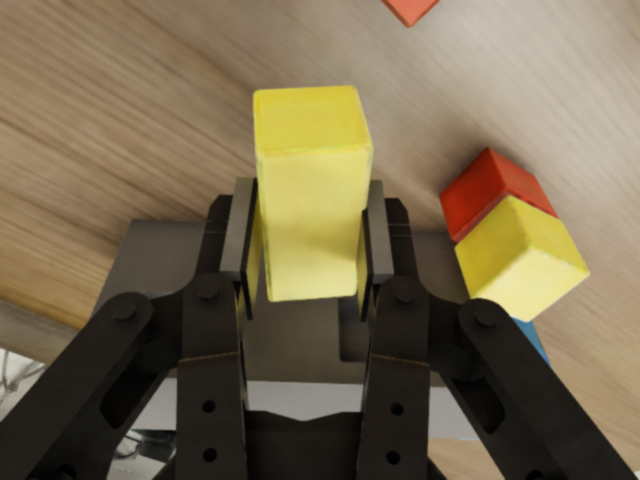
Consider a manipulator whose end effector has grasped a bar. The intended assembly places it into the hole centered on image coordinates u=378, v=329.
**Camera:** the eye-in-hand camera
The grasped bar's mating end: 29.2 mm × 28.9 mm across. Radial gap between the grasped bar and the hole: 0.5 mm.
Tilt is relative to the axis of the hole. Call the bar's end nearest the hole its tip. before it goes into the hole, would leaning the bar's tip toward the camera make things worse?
no
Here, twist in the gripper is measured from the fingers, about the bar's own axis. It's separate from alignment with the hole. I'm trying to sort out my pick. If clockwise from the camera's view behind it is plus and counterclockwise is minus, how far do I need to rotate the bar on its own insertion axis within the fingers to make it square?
6.9°
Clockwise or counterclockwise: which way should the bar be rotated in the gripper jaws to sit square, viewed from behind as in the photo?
Clockwise
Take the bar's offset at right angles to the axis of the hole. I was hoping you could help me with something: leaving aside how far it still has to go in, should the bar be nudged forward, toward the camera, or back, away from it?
forward
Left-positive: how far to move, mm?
-28 mm
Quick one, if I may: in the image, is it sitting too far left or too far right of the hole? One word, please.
left
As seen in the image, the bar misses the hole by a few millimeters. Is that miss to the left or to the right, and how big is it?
To the left, 28 mm
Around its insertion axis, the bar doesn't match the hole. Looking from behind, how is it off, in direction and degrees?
Counter-clockwise by 7.0°
